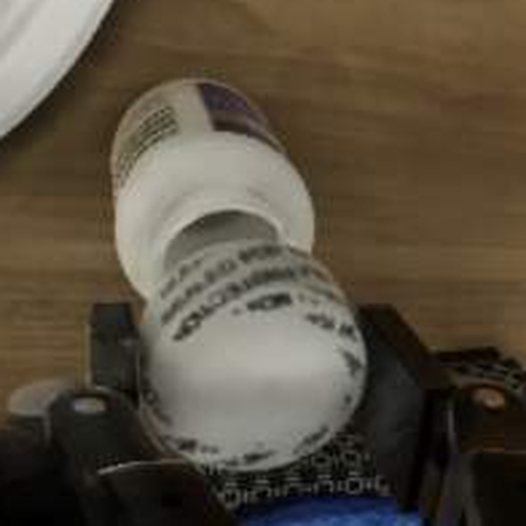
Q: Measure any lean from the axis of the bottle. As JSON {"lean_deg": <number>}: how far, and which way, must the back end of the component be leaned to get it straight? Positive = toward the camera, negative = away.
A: {"lean_deg": 7}

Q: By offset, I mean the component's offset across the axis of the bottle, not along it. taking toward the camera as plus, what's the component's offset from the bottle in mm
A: +3.2 mm
